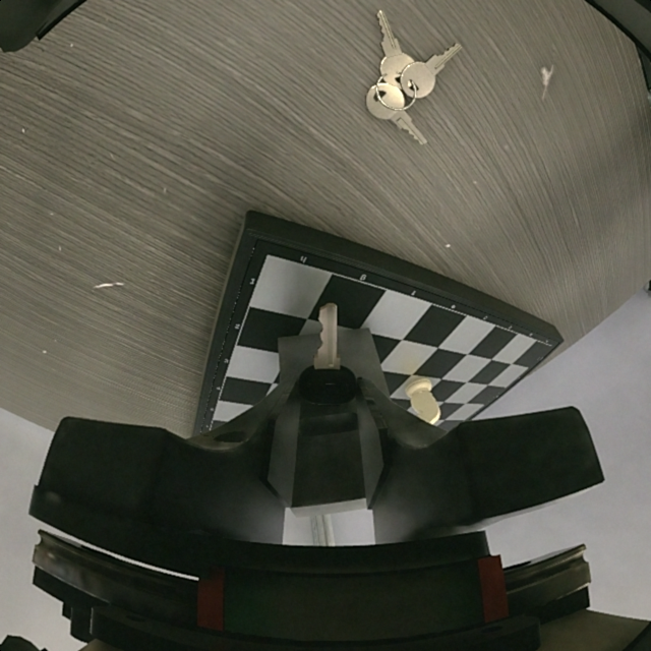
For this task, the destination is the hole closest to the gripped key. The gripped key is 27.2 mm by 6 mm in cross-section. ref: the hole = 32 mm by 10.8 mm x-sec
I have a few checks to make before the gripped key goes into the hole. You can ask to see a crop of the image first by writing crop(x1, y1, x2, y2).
crop(200, 240, 420, 460)
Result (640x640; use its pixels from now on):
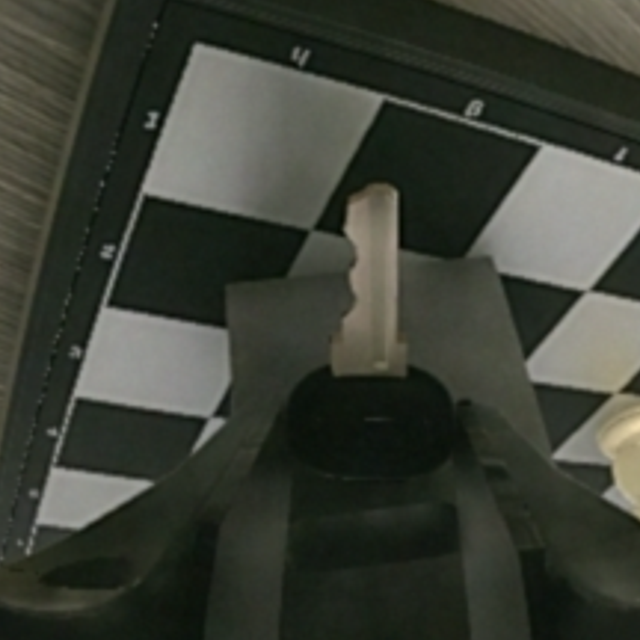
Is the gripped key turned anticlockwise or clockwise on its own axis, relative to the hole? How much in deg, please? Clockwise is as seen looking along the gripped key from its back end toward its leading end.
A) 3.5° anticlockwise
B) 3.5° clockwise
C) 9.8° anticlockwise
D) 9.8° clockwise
D
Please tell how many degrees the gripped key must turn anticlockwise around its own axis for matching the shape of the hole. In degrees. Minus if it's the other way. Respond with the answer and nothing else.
9.8
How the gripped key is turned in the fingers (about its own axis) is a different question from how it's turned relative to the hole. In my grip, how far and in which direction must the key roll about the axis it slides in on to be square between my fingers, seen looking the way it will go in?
2.3° counterclockwise
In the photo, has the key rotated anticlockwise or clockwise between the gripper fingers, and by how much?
It has rotated 2.3° clockwise between the fingers.
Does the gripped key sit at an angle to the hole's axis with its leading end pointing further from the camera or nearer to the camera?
nearer
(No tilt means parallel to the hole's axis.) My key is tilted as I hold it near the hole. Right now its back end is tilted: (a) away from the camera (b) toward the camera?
a
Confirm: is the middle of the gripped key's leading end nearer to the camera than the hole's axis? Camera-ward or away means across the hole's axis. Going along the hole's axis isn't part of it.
no
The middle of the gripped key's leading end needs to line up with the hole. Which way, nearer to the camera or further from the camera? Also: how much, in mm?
nearer, 8.0 mm
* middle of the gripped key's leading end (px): (371,471)
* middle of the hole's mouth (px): (374,537)
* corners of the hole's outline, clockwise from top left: (280,520), (459,498), (470,551), (286,575)
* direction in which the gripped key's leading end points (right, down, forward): [0.02, 0.71, 0.71]
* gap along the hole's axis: 9.4 mm
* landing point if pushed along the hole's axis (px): (372,497)
